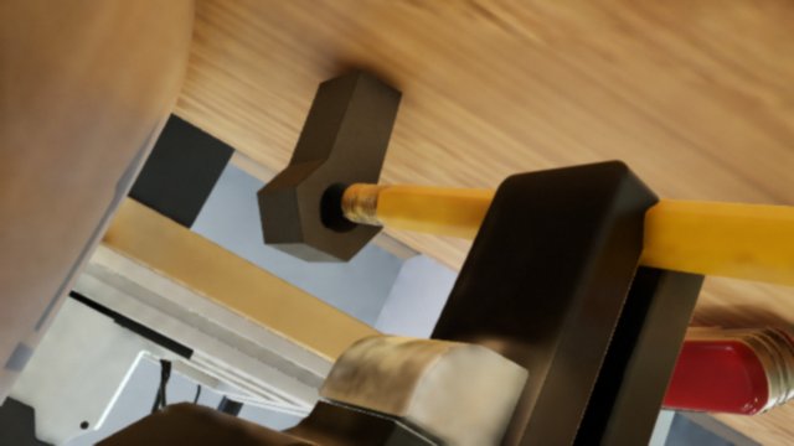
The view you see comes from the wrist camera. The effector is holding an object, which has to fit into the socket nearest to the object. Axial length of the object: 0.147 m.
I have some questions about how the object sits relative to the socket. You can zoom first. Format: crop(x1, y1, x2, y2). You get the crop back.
crop(220, 50, 520, 350)
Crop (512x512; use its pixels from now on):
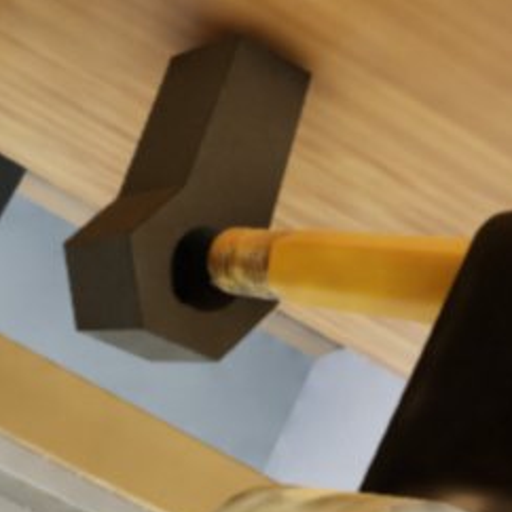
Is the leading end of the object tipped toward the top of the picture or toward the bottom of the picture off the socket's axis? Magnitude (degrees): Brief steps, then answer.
Leading end at [235, 261]
30 mm back along its center line: [389, 277]
If it were straight, that would be at [404, 245]
The difference has a component of 29.9 px toward the bottom of the picture
At about 10.8 px/mm, that's 29.9 / 10.8 = 2.8 mm
Its back end leans asin(2.8 / 30) = 5° that way, so its leading end points toward the top of the picture
Final answer: Up, 5 deg
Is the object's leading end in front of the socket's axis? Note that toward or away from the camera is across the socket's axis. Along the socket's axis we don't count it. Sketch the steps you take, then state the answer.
Leading end at [235, 261], socket at [207, 270]
Gap along the axis ≈ 14.8 mm
Pushed straight in, it lands at [170, 268]
Its miss has a component of 36.1 px toward the viewer
Scale that way ≈ 7.32 px/mm
Offset = 36.1 / 7.32 = 4.9 mm
Final answer: Yes
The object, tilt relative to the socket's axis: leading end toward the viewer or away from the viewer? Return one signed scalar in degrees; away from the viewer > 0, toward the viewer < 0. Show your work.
Leading end at [235, 261]
30 mm back along its center line: [389, 277]
If it were straight, that would be at [404, 245]
The difference has a component of 17.0 px toward the viewer
At about 8.58 px/mm, that's 17.0 / 8.58 = 2.0 mm
Its back end leans asin(2.0 / 30) = 4° that way, so its leading end points away from the viewer
Final answer: 4
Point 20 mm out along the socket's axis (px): [299, 261]
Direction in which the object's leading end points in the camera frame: [-0.51, -0.07, 0.86]
